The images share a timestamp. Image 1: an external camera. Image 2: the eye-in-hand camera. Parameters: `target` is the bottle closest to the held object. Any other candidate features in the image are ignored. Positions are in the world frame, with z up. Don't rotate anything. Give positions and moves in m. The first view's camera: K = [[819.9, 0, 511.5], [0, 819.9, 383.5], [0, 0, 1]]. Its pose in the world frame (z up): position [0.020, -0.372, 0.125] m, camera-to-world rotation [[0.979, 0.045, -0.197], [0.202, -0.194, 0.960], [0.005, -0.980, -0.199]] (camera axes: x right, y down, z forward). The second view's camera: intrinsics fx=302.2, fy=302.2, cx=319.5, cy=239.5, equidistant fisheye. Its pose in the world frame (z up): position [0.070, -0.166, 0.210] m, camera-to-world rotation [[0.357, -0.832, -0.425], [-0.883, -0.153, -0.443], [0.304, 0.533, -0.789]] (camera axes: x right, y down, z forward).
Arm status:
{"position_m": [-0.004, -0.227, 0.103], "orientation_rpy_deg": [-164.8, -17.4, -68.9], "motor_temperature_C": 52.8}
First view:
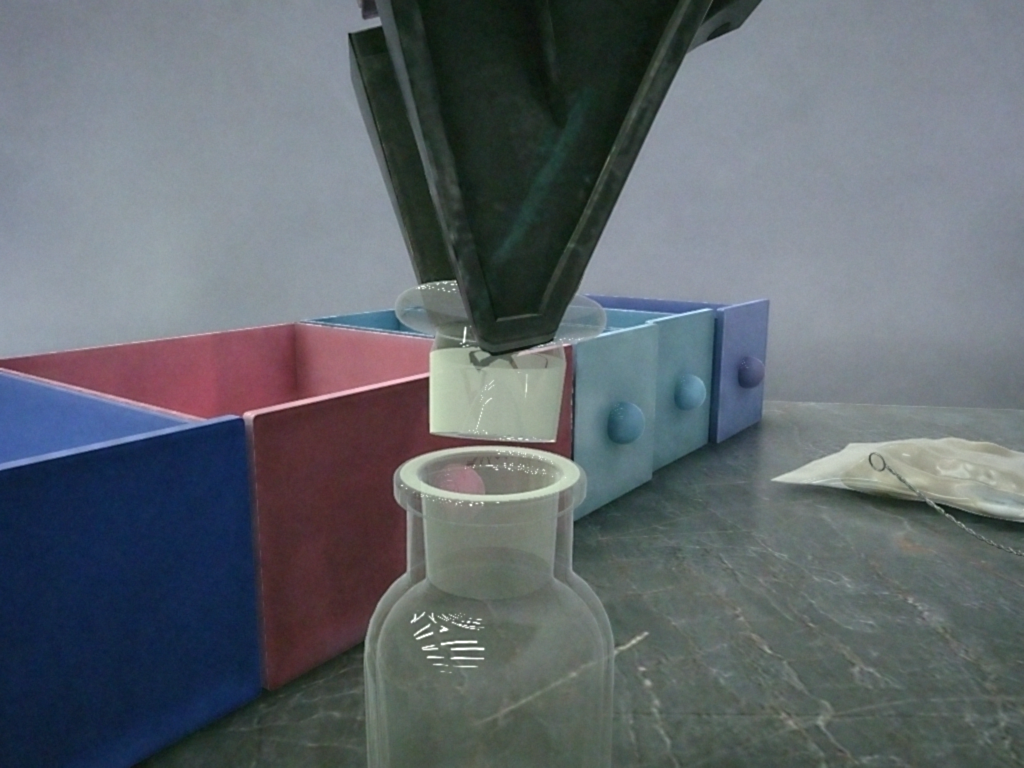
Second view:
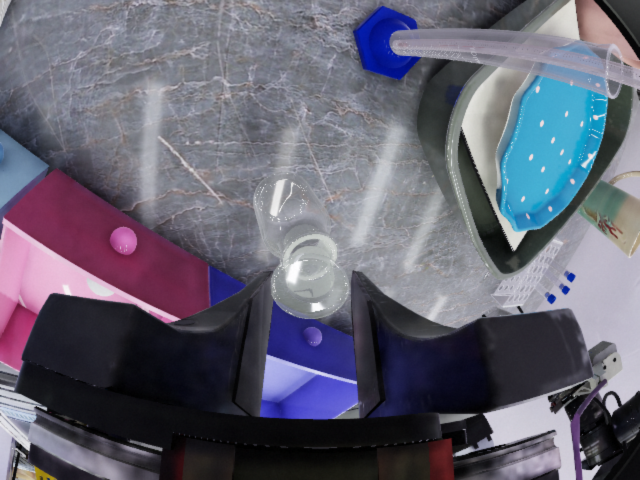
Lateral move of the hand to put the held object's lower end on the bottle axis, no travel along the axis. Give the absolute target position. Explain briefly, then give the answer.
Now at [-0.004, -0.227, 0.103]
Move by [0.000, -0.002, 0.000]
x: -0.004 + 0.000 = -0.004
y: -0.227 - 0.002 = -0.229
z: 0.103 + 0.000 = 0.103
Final answer: [-0.004, -0.229, 0.103]
